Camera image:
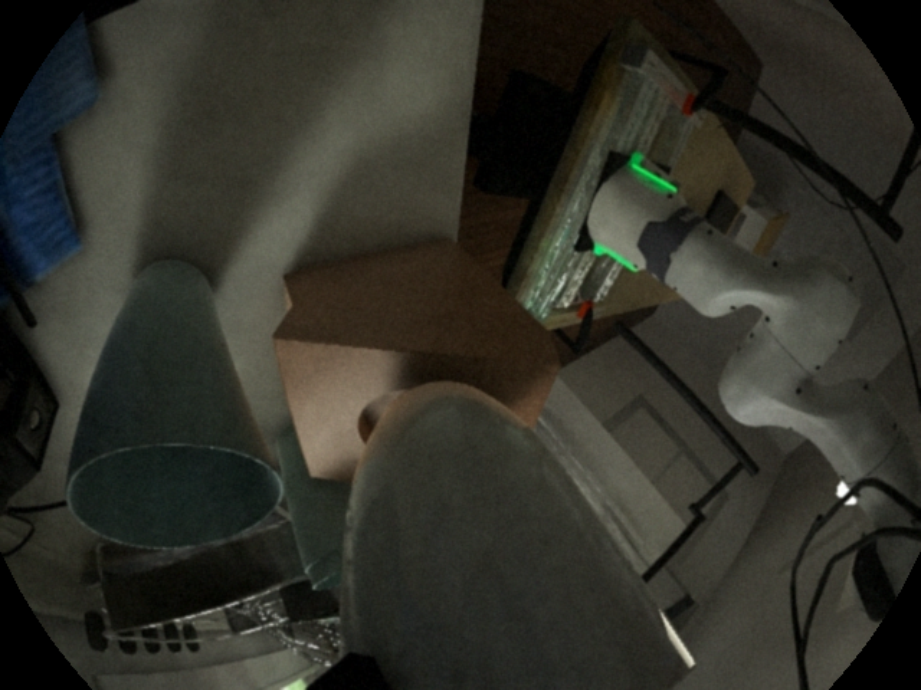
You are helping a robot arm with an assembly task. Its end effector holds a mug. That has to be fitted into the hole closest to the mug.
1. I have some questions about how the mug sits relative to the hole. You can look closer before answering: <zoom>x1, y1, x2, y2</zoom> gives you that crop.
<zoom>210, 210, 690, 690</zoom>
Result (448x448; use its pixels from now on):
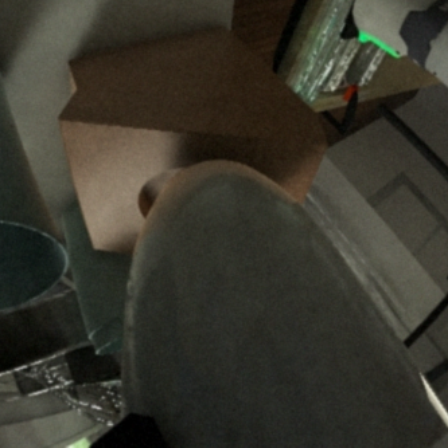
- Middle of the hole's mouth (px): (195, 208)
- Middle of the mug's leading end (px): (213, 205)
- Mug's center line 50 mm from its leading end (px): (231, 274)
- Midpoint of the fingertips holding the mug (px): (149, 433)
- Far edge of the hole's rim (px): (195, 240)
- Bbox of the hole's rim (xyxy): [138, 167, 253, 240]
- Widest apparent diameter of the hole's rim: 115 px
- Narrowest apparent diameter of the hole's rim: 72 px
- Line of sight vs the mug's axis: 39.8°
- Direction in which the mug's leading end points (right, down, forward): [-0.20, -0.42, 0.89]
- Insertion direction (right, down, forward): [-0.03, -0.60, 0.80]
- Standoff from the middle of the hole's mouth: 11.4 mm
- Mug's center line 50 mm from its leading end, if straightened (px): (213, 286)
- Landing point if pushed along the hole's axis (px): (214, 190)
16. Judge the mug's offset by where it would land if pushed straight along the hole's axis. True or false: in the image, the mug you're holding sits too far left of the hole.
False
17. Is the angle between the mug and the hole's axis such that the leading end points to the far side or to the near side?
Far side
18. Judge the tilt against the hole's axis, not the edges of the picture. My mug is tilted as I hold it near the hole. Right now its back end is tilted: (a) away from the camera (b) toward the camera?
b
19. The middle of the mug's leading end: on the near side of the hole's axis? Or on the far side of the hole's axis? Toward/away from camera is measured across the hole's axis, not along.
Near side
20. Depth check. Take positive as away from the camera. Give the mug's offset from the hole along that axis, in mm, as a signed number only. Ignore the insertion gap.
-17.7
